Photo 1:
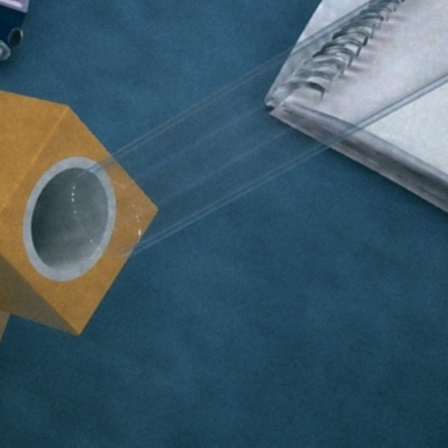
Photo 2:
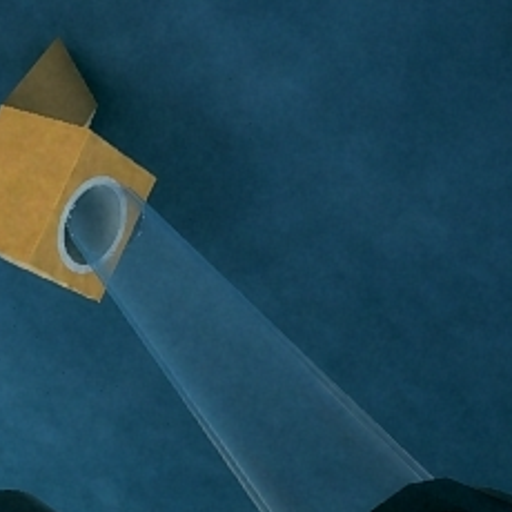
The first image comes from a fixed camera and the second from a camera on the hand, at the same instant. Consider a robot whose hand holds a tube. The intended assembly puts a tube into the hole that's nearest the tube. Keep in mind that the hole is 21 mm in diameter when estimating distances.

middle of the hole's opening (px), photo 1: [70, 219]
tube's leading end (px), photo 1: [105, 214]
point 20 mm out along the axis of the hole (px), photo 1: [140, 238]
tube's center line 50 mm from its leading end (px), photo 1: [292, 107]
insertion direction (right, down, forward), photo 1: [-0.67, -0.18, 0.72]
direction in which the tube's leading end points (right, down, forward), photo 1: [-0.68, 0.40, 0.62]
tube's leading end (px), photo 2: [106, 219]
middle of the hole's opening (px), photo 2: [93, 225]
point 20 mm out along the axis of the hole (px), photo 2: [157, 249]
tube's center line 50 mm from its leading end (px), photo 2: [171, 296]
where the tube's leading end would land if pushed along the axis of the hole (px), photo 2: [88, 212]
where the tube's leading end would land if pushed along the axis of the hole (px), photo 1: [85, 209]

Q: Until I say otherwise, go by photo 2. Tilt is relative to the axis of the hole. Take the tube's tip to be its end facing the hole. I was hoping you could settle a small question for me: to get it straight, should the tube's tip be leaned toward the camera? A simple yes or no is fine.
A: Yes

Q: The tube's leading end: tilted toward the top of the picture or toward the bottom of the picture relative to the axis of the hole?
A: up

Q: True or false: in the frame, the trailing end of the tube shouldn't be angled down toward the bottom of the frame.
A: True

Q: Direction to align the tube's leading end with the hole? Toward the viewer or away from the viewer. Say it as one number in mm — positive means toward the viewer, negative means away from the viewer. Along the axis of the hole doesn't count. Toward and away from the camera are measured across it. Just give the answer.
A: -3.5
